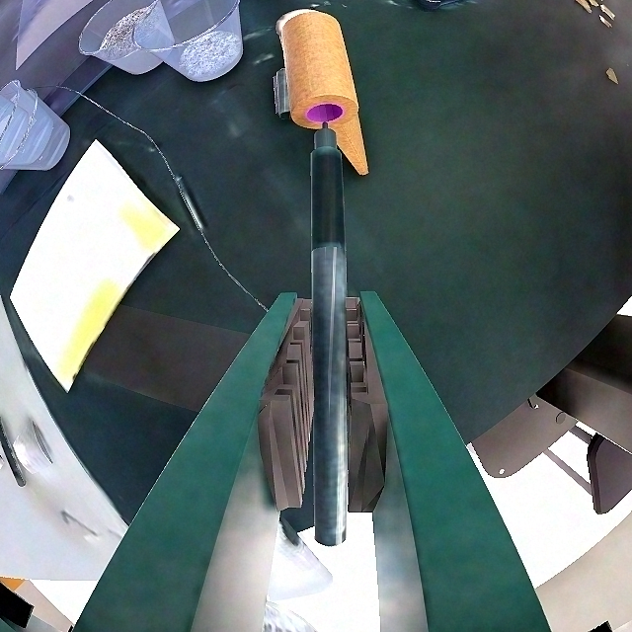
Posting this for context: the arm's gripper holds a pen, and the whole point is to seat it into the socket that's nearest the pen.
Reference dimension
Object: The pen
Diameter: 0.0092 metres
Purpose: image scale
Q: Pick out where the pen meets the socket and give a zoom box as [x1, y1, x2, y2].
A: [240, 50, 410, 220]
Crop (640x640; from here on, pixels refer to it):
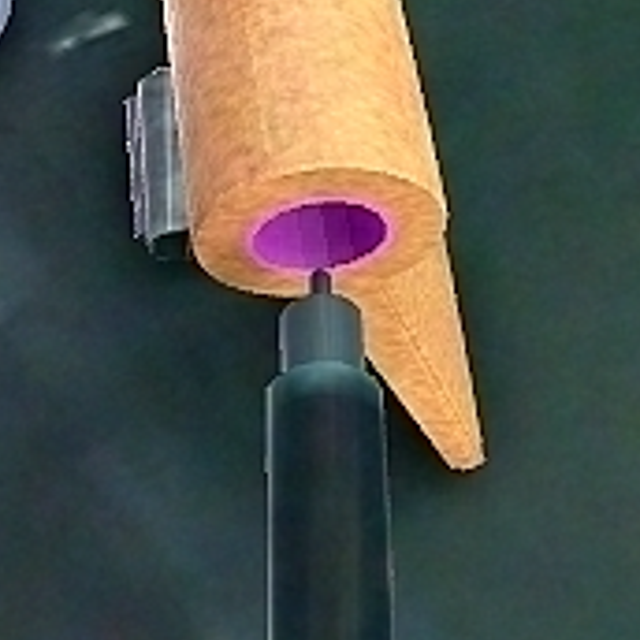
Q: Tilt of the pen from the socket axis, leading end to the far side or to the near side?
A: far side
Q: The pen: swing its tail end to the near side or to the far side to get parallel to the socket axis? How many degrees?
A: far side, 12°
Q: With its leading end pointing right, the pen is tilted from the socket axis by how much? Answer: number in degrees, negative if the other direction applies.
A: +5
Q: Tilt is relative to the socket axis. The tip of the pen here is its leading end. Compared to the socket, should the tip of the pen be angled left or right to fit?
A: Left.
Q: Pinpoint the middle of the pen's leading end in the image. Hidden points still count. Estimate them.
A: (320, 271)
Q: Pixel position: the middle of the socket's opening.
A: (320, 237)
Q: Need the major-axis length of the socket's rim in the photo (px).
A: 136 px
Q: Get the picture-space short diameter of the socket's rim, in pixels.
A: 67 px
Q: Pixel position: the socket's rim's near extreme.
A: (315, 202)
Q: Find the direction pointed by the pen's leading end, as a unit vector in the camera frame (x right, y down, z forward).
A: [-0.01, -0.99, 0.12]
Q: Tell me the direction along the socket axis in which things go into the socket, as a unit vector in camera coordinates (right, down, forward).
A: [-0.12, -0.99, -0.08]
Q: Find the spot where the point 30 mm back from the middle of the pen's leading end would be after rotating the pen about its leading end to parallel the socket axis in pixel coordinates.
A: (366, 594)
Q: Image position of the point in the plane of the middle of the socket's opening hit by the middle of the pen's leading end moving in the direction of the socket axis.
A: (314, 237)
